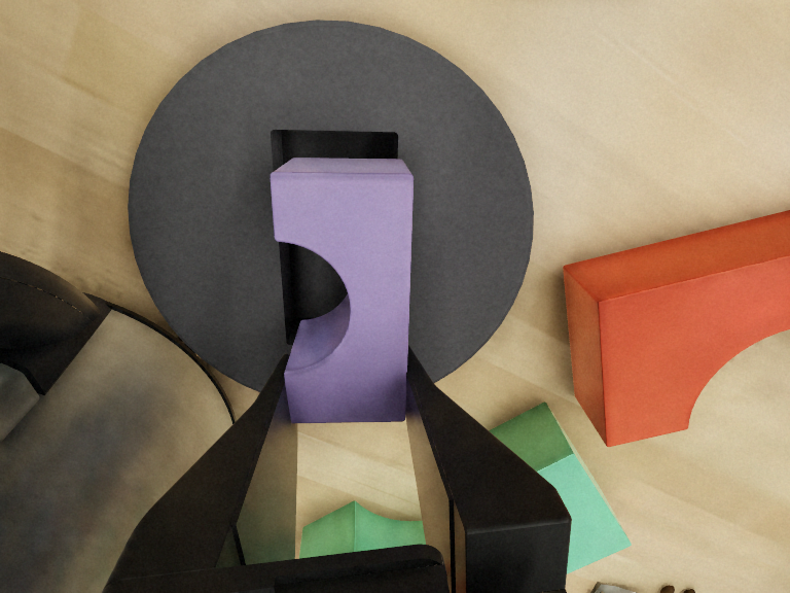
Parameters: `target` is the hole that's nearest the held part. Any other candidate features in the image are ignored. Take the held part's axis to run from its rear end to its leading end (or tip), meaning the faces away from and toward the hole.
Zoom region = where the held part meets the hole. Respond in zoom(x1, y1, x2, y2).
zoom(160, 10, 600, 450)
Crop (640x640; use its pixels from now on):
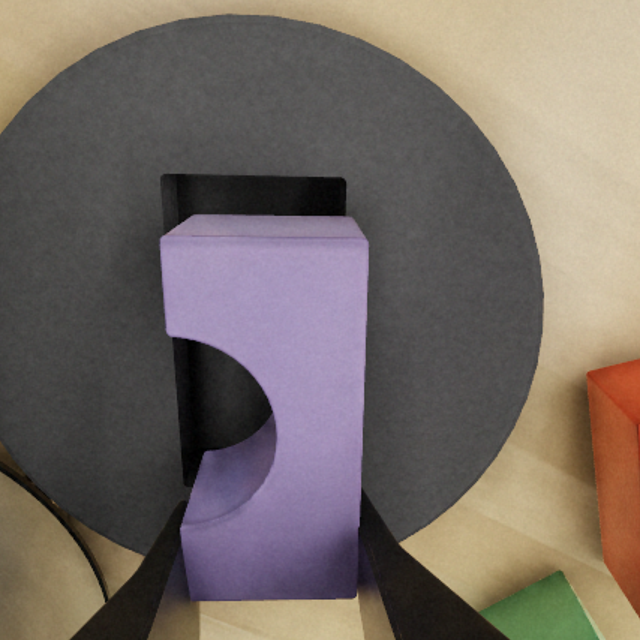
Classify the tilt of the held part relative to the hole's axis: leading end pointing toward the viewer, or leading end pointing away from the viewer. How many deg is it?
away, 4°
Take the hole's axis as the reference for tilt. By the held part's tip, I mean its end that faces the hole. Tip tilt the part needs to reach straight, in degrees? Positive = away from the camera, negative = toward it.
-4°
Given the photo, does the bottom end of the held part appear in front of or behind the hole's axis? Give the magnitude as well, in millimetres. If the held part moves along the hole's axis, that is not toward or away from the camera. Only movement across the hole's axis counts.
behind, 4.9 mm
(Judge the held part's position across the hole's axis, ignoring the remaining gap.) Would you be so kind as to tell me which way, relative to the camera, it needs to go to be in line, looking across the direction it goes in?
Toward the camera
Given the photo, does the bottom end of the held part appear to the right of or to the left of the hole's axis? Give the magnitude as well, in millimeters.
right, 4.9 mm
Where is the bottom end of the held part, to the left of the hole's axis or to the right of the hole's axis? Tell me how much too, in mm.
right, 4.9 mm
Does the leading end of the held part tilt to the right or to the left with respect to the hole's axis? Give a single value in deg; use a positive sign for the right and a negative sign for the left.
1
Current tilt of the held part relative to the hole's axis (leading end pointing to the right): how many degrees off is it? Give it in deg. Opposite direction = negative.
1
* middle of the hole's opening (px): [257, 346]
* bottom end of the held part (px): [275, 376]
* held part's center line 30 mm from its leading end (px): [270, 423]
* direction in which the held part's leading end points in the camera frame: [-0.05, -0.36, 0.93]
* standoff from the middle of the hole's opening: 6.3 mm
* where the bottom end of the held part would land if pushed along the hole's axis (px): [276, 367]
